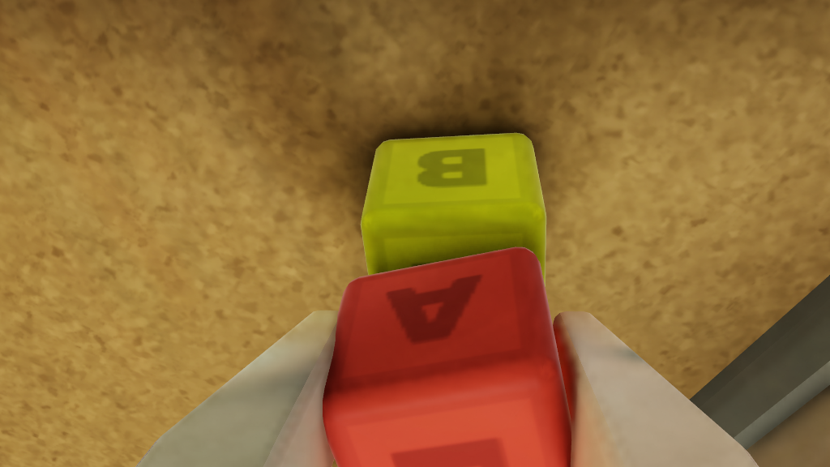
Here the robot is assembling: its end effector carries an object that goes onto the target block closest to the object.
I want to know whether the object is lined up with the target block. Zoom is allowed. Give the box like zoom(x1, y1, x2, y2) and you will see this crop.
zoom(240, 77, 630, 467)
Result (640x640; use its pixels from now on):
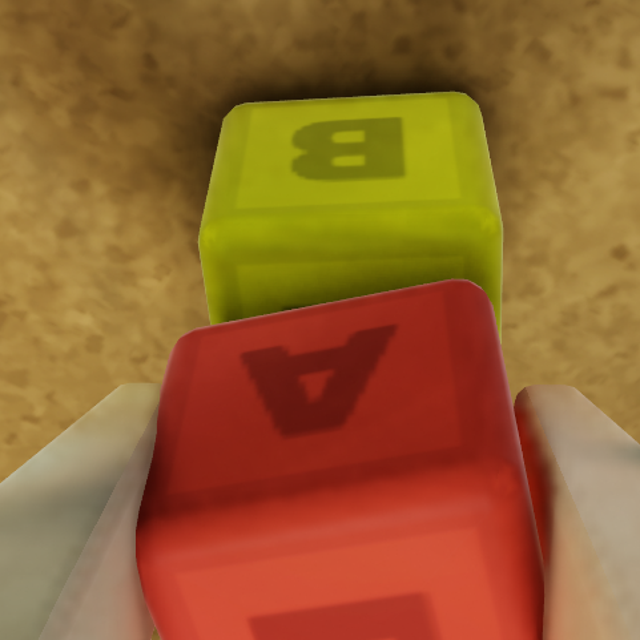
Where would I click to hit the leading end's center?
[357, 421]
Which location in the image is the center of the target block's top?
[355, 350]
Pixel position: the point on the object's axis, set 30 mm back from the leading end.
[356, 622]
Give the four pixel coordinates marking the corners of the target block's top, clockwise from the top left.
[201, 240], [496, 227], [493, 449], [233, 456]
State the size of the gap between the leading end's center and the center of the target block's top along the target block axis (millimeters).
8.8 mm
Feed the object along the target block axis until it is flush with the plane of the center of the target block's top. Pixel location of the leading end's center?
[357, 372]
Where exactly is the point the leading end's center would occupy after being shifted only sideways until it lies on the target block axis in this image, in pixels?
[354, 399]
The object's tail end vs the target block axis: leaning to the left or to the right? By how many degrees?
0 degrees
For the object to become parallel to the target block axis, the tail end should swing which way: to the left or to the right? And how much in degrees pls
0 degrees
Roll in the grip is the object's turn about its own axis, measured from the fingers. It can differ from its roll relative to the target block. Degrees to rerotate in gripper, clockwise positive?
+13°
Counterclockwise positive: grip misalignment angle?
+13°
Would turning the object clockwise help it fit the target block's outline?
Yes.
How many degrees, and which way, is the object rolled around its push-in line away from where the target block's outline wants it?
10° counterclockwise.
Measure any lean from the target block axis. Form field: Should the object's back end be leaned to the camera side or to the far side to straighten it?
The back end should be leaned 5° to the far side.
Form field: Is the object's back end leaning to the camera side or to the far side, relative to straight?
The back end leans 5° to the camera side.
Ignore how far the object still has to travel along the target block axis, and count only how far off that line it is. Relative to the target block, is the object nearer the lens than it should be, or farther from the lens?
Farther
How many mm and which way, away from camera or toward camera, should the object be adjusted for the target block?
3.2 mm toward the camera.
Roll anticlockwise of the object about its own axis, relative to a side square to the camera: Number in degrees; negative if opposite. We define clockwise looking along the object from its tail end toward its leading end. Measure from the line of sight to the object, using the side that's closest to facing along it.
13
